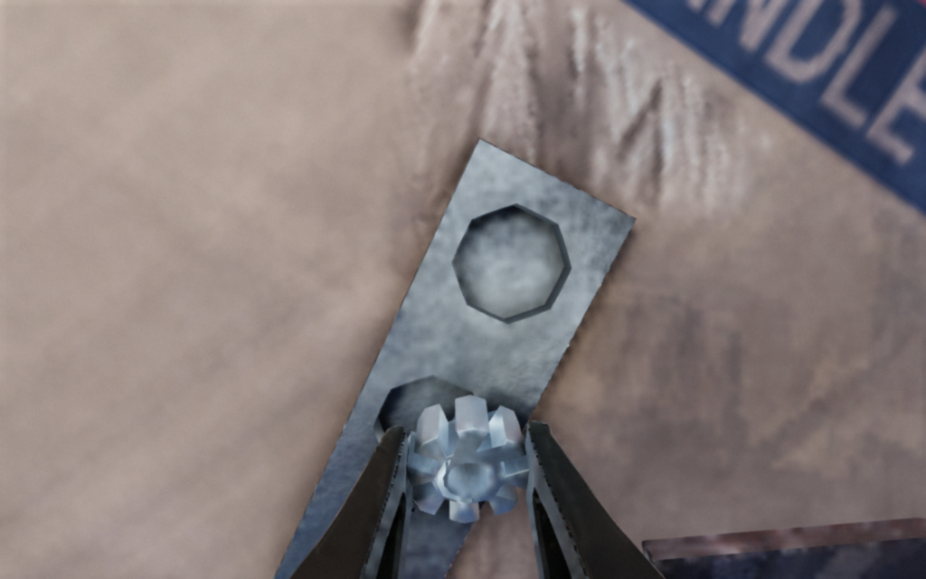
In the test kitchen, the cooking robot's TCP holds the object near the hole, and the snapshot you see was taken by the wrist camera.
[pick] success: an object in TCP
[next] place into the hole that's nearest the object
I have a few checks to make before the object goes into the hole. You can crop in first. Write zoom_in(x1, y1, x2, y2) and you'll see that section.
zoom_in(310, 219, 670, 579)
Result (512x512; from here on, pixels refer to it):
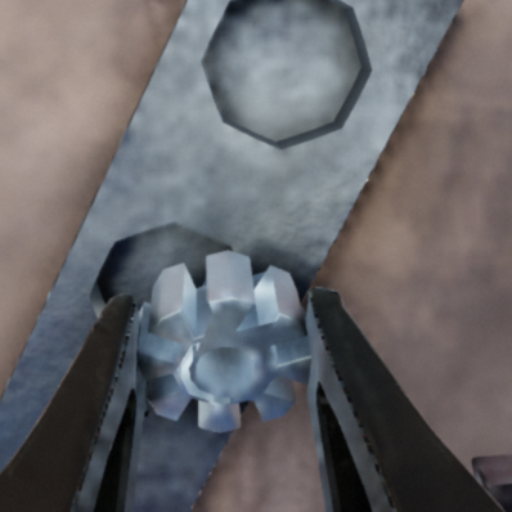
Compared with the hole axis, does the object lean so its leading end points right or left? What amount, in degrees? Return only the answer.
left, 0.4°
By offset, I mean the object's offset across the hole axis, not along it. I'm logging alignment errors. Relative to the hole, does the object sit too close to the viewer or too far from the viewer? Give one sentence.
It sits too close to the viewer.
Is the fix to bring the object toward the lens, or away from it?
Away from the lens, 1 mm.
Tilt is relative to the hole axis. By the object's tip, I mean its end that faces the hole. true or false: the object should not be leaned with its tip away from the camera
false
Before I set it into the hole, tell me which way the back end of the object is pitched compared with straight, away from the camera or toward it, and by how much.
Away from the camera by 14.5°
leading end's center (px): (222, 317)
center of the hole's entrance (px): (170, 299)
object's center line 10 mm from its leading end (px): (224, 360)
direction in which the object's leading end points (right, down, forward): [-0.03, -0.39, 0.92]
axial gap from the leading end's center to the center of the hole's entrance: 9 mm
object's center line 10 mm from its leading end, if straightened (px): (224, 348)
